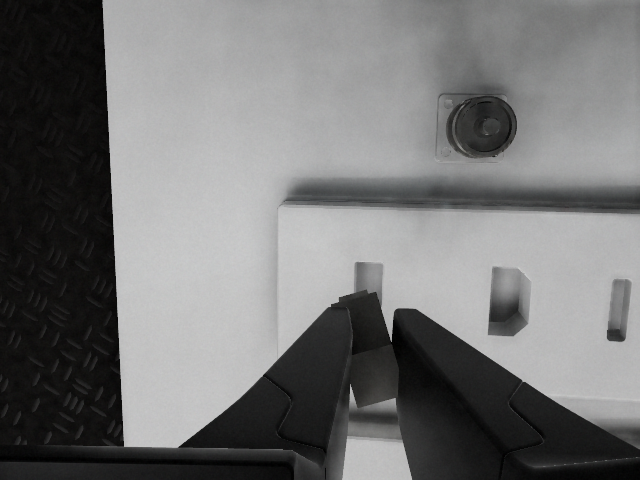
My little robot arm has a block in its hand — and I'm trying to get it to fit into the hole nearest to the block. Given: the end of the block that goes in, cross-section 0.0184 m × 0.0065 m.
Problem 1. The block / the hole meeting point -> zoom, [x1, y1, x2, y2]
[260, 230, 450, 420]
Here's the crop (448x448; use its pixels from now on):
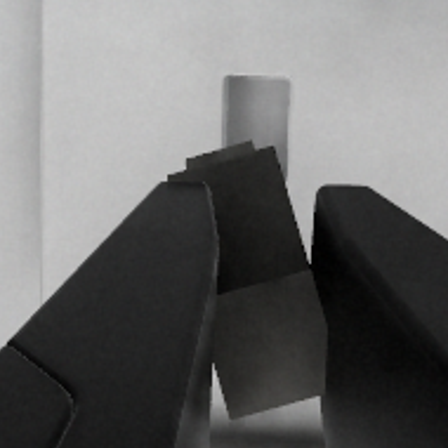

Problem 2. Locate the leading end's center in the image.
[245, 242]

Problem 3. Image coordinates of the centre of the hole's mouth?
[254, 159]

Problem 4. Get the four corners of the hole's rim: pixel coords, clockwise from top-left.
[223, 73], [290, 76], [285, 242], [219, 239]

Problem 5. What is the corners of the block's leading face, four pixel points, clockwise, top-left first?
[184, 159], [252, 139], [304, 323], [238, 341]

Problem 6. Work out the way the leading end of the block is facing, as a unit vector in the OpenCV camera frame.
[0.00, -0.14, 0.99]

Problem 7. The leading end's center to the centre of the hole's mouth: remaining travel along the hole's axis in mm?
28.5 mm

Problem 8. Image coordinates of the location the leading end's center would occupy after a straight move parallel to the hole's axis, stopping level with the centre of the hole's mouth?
[255, 160]

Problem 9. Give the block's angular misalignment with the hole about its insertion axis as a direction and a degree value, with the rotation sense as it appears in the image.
anticlockwise 17.2 deg

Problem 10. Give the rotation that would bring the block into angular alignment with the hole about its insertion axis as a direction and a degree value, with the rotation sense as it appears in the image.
clockwise 17.2 deg

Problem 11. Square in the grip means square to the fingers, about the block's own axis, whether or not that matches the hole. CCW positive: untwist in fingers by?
-17.4°

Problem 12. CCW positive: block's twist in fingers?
+17.4°

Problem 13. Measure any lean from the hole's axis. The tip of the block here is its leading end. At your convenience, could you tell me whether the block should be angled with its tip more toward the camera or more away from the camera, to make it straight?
Toward

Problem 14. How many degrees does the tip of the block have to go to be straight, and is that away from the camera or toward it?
2.4°, toward the camera

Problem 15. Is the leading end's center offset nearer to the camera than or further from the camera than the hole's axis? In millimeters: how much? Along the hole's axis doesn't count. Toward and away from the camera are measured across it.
further, 0.1 mm

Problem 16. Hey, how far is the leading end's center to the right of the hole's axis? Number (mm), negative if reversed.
0.1

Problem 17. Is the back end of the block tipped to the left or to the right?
right

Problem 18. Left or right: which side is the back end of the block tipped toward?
Right
